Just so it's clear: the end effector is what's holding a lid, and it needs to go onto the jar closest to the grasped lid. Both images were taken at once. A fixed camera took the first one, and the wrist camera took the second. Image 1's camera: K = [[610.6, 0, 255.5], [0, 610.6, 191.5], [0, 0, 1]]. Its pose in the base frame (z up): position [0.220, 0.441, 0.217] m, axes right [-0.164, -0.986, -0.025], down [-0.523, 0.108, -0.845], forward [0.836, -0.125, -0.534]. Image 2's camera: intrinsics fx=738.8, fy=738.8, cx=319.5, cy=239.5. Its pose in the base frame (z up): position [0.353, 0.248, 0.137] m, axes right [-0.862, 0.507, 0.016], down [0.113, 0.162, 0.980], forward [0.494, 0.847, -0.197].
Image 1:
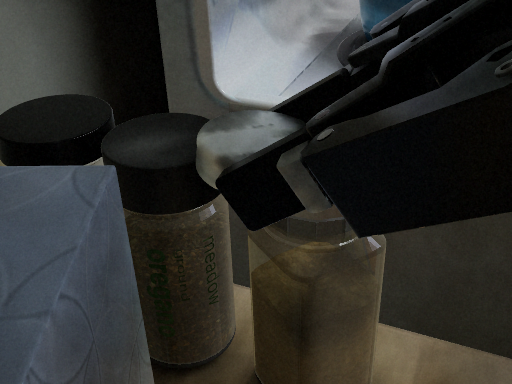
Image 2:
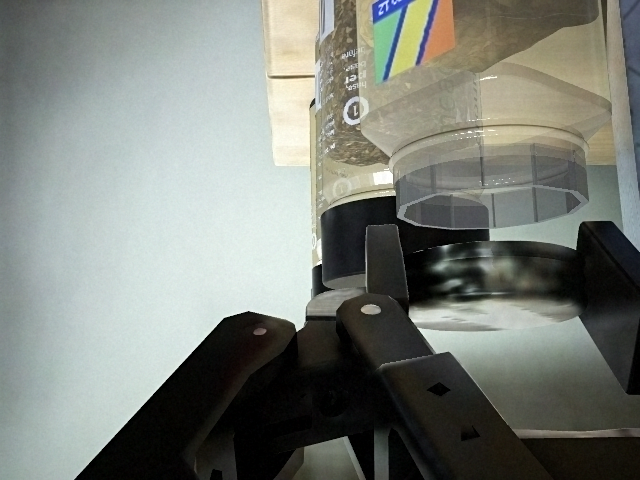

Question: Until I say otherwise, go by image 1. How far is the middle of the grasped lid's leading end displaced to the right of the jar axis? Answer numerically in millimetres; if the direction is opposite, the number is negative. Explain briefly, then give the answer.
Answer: Leading end at (258, 165), jar at (316, 191)
Gap along the axis ≈ 8.5 mm
Pushed straight on, it lands at (258, 185)
Its miss has a component of 57.8 px to the left
Scale that way ≈ 2.8 px/mm
Offset = 57.8 / 2.8 = 20.6 mm
Answer: -20.6
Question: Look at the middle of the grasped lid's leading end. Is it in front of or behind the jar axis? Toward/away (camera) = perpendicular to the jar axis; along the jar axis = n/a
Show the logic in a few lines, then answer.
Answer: Image 1: leading end at (258, 165), jar at (316, 191)
Image 2: leading end at (484, 266), jar at (489, 210)
Let g be the gap along the axis, d the offset away from image 1's camera, and s the offset to the right in image 1
s ≈ -20.6 mm
In image 1 it looks 8.5 mm out along the axis: 0.85 g + 0.53 d + 0.03 s = 8.5
In image 2 it looks -1.9 mm across the axis (right is positive): -1.0 d - 0.09 s = -1.9
Solving: g = 8.4 mm, d = 3.8 mm
Answer: behind
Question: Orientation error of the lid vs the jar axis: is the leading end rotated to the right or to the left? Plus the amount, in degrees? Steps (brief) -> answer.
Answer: Leading end at (258, 165)
10 mm back along its center line: (260, 140)
If it were straight, that would be at (257, 139)
The difference has a component of 2.5 px to the right
At about 2.9 px/mm, that's 2.5 / 2.9 = 0.9 mm
Its tail end leans asin(0.9 / 10) = 5° that way, so its leading end points to the left
Answer: 5 deg left
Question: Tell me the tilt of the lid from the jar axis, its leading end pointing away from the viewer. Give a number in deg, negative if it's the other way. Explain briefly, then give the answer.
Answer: Leading end at (258, 165)
10 mm back along its center line: (260, 140)
If it were straight, that would be at (257, 139)
The difference has a component of 0.2 px toward the viewer
At about 1.35 px/mm, that's 0.2 / 1.35 = 0.1 mm
Its tail end leans asin(0.1 / 10) = 1° that way, so its leading end points away from the viewer
Answer: 1
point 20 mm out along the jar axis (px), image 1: (318, 140)
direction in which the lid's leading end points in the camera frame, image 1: [-0.06, 0.83, 0.55]
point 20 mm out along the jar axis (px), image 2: (495, 307)
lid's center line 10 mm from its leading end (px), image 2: (487, 309)
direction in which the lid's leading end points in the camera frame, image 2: [0.00, -0.96, 0.28]
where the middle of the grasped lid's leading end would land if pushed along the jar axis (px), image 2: (482, 230)
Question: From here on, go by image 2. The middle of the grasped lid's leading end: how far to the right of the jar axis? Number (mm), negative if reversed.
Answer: -1.7
